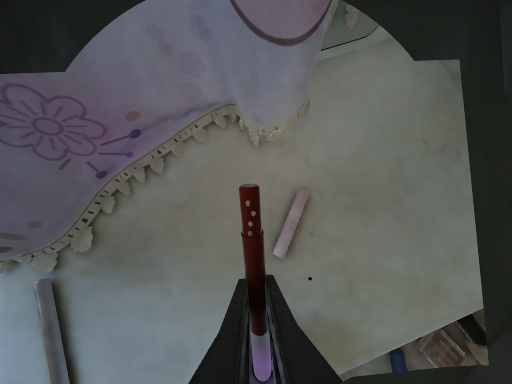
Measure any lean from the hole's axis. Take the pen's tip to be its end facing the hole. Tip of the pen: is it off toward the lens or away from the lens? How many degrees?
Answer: Toward the lens, 4.5°

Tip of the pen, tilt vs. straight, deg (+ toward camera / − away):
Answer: 4.5°

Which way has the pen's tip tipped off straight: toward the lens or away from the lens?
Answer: Toward the lens, by 4.5°.

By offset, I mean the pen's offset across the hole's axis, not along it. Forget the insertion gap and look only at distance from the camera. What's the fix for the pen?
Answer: Move it away from the camera.

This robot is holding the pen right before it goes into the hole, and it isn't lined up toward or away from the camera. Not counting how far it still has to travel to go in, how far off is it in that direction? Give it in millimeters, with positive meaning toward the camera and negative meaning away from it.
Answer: +3.1 mm
